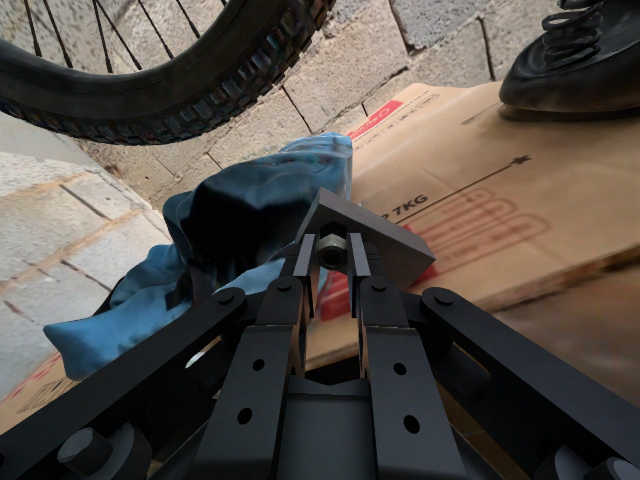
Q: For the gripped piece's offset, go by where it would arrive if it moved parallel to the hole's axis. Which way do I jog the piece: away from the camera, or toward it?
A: away
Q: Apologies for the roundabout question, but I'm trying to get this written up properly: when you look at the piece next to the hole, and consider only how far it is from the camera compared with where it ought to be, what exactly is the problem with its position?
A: It's too close to the camera
